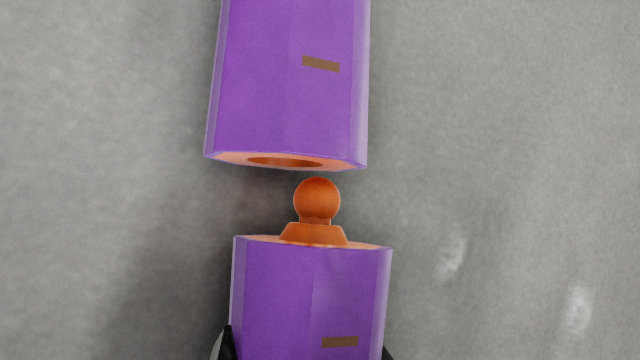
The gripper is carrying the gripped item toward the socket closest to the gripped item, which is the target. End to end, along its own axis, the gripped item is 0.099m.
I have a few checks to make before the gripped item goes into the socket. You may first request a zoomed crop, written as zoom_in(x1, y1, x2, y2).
zoom_in(140, 90, 410, 360)
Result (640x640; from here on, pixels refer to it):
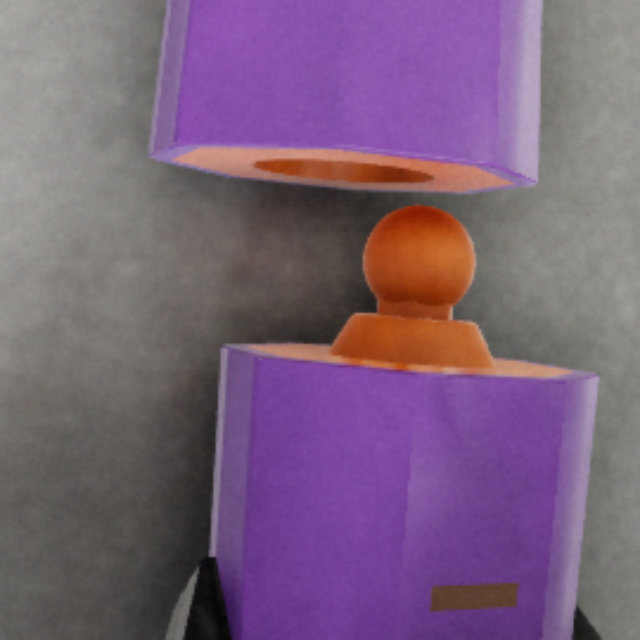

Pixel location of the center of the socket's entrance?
[344, 170]

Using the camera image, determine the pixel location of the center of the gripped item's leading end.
[423, 205]

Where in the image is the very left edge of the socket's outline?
[255, 164]

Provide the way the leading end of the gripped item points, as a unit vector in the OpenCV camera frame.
[0.08, -0.99, 0.08]

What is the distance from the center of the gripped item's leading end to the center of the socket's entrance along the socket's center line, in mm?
2

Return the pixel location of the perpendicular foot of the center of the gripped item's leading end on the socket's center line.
[342, 196]

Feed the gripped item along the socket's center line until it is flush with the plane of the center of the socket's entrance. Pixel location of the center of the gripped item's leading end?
[425, 181]

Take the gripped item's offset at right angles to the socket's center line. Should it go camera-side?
Yes.

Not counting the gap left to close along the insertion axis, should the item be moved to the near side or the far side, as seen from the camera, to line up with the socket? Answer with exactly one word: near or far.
near

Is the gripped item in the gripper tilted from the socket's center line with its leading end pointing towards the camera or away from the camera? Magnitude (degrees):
1° away

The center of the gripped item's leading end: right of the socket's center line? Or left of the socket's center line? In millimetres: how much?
8 mm right

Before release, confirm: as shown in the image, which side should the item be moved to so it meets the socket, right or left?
Left
